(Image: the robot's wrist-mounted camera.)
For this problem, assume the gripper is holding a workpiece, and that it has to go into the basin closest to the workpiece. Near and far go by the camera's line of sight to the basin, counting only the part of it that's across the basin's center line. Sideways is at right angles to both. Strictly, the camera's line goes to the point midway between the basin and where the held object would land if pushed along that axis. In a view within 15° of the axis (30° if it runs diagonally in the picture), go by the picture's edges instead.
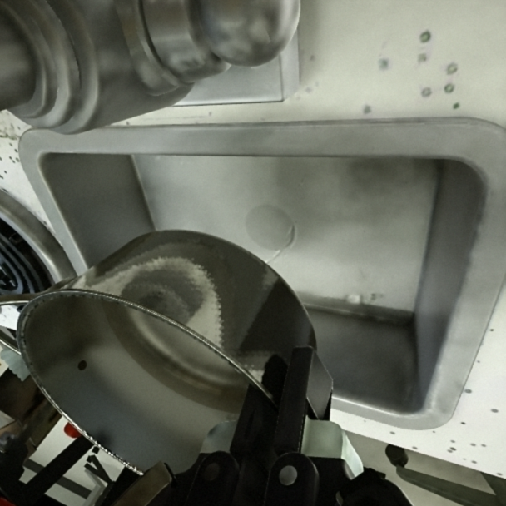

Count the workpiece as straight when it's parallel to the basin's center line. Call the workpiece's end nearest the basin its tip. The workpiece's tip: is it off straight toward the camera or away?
Away, by 4°.

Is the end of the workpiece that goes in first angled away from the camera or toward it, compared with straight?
away

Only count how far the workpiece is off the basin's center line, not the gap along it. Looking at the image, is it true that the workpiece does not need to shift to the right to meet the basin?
Yes

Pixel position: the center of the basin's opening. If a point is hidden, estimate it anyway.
x=228, y=288

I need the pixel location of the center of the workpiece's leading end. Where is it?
x=211, y=318

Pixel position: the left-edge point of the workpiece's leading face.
x=130, y=265

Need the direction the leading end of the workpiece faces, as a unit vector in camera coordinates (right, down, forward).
[0.37, -0.55, 0.75]

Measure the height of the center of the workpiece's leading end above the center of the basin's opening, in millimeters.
24.0

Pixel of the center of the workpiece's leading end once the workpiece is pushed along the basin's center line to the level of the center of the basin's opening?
x=229, y=289

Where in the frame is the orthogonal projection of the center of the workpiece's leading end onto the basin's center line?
x=209, y=317

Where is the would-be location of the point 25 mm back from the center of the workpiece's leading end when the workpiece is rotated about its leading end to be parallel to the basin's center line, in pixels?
x=188, y=354

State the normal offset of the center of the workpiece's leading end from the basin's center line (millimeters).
1.2
